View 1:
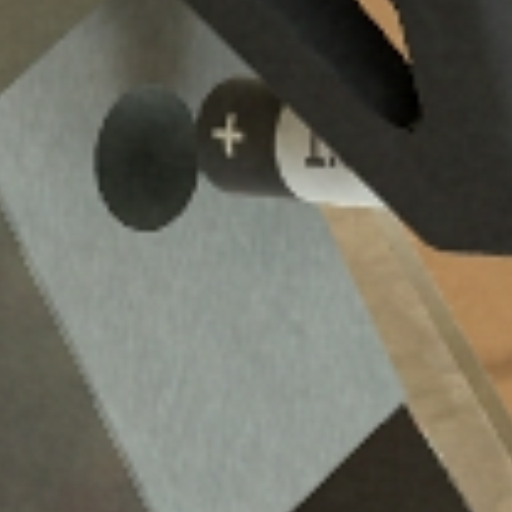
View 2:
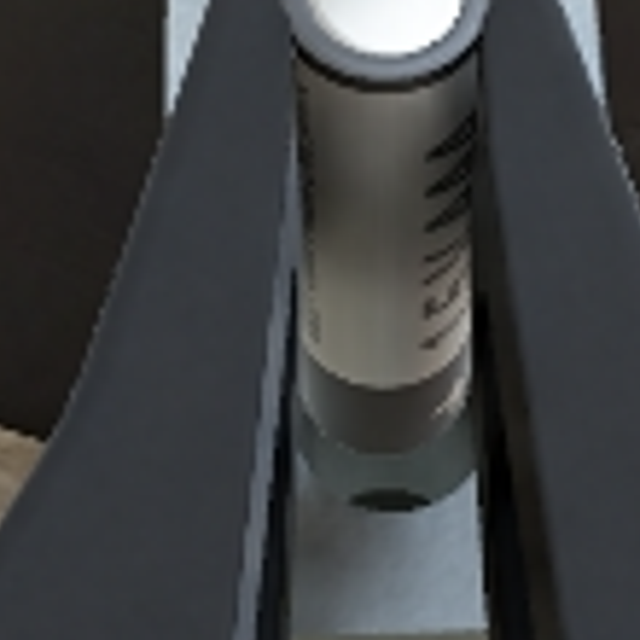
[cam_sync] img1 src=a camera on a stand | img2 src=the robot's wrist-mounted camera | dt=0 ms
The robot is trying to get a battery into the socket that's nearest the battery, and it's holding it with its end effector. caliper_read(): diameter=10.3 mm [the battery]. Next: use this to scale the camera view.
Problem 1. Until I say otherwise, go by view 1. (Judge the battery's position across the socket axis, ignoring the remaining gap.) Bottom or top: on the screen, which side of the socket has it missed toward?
top
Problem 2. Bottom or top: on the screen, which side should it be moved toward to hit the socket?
bottom
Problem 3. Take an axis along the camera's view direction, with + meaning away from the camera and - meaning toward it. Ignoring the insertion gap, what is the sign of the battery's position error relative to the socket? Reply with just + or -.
-
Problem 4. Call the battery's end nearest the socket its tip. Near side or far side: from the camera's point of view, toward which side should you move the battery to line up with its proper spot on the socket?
Far side
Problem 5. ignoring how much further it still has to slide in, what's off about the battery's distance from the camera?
it's too close
